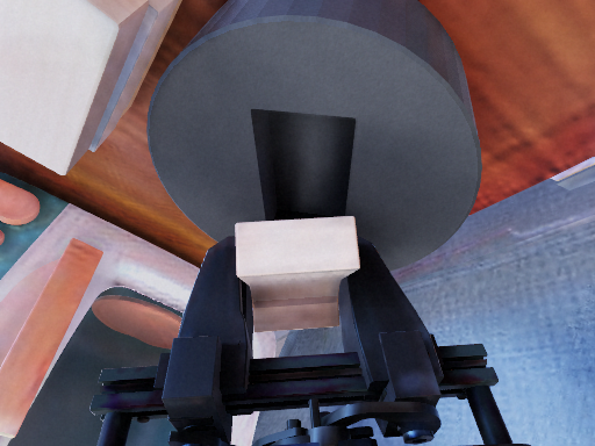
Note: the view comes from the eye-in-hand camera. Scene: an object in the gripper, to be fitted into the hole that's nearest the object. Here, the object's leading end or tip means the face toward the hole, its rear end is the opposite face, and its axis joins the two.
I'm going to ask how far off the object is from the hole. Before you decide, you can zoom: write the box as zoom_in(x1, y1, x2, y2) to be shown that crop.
zoom_in(190, 10, 520, 340)
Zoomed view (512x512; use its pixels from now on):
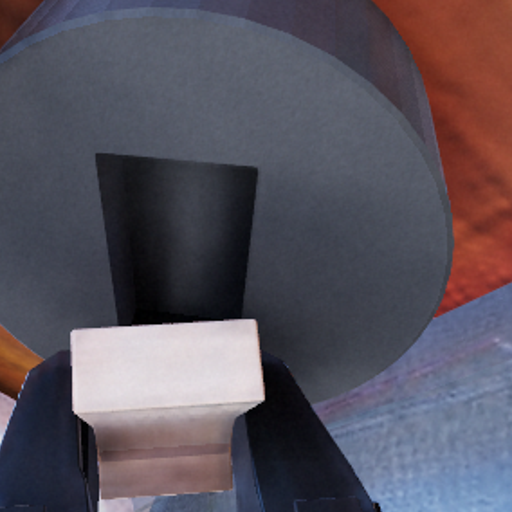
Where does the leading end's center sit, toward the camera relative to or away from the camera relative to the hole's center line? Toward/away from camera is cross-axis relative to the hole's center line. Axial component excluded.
Away
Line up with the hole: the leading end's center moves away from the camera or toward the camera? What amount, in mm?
Toward, 5 mm
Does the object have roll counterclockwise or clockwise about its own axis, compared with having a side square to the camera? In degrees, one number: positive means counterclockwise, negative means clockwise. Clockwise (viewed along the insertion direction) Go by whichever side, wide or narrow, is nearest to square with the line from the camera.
-2.0
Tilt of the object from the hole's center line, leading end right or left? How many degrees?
Left, 18.3°
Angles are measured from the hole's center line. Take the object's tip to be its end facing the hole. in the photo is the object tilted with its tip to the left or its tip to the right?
left
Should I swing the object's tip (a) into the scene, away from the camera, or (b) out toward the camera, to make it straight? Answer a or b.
a
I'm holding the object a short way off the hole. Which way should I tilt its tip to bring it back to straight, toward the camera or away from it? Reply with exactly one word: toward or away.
away
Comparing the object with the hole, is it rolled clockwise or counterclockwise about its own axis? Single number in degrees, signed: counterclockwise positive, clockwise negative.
-5.1
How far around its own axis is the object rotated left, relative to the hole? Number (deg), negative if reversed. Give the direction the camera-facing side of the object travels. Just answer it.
-5.1
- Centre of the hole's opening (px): (176, 279)
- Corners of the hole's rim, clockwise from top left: (94, 152), (258, 167), (235, 370), (122, 353)
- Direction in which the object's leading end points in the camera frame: [-0.07, -0.97, 0.24]
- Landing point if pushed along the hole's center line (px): (176, 295)
